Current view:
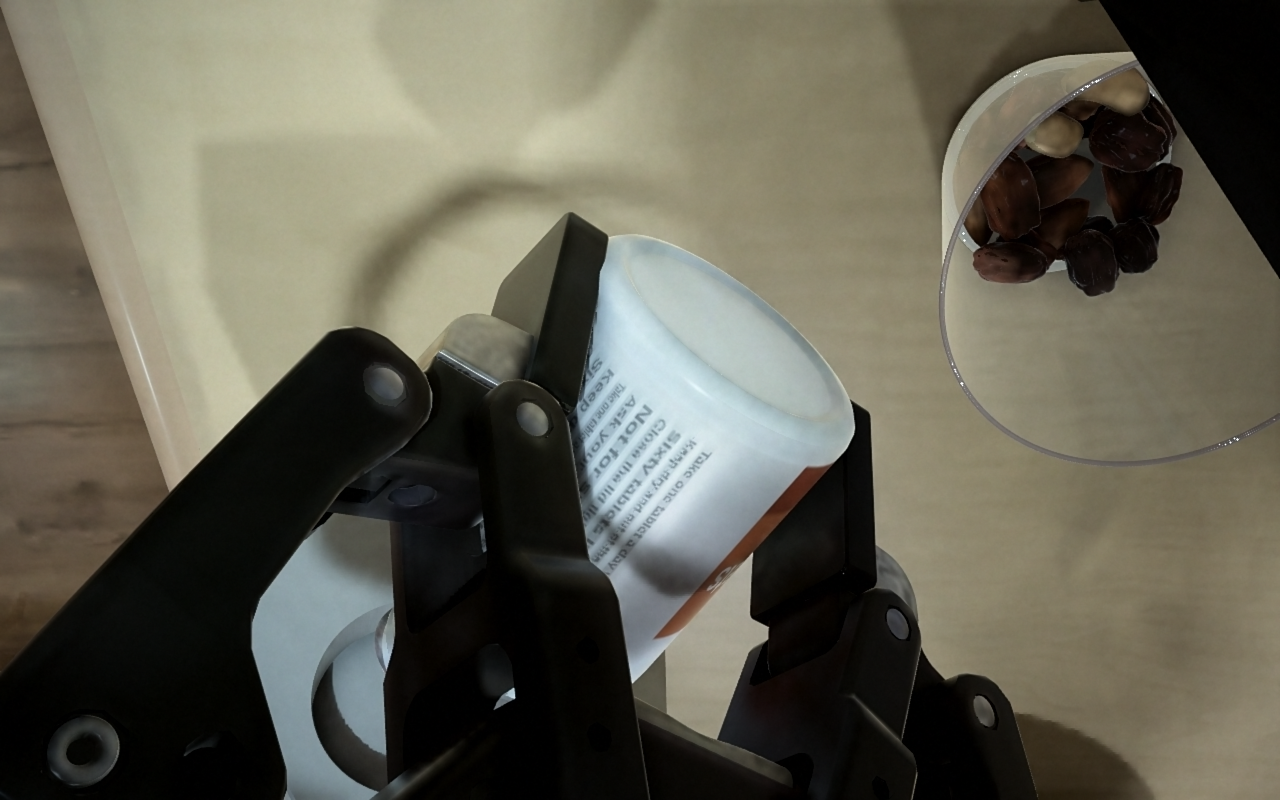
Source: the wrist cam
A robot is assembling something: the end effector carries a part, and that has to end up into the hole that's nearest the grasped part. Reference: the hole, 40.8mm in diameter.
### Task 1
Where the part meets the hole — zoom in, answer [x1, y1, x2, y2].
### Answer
[170, 40, 930, 800]
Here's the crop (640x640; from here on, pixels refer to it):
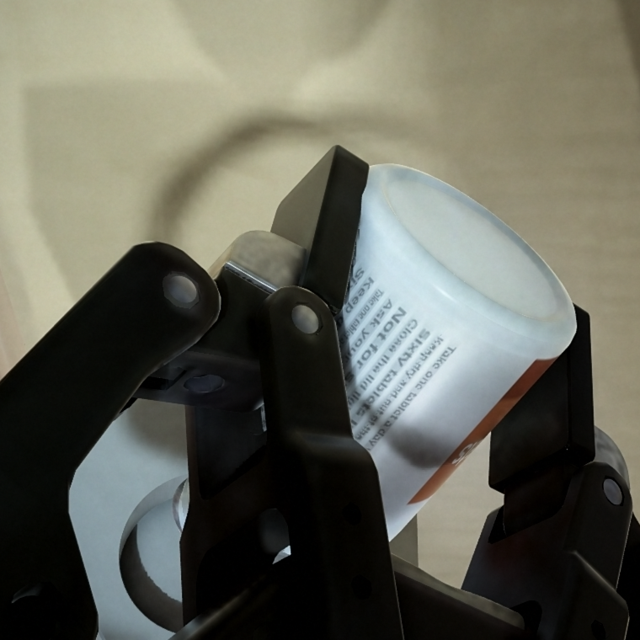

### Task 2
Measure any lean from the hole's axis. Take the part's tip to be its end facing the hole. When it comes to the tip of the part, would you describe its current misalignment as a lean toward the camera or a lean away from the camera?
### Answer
Toward
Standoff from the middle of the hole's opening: 21 mm
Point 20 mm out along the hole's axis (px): [213, 521]
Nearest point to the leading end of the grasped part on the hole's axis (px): [214, 520]
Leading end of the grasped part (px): [248, 530]
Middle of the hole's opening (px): [205, 550]
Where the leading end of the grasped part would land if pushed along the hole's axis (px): [238, 559]

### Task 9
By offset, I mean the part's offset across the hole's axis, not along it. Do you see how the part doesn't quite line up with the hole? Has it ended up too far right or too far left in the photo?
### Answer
It's ended up too far right.

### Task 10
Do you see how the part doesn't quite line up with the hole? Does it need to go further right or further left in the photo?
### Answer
It needs to go further left.

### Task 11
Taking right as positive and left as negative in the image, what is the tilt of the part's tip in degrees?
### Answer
-15°

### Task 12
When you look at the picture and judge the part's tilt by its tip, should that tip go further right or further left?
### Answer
The tip should go further right.
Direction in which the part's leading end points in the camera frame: [-0.56, 0.72, 0.41]
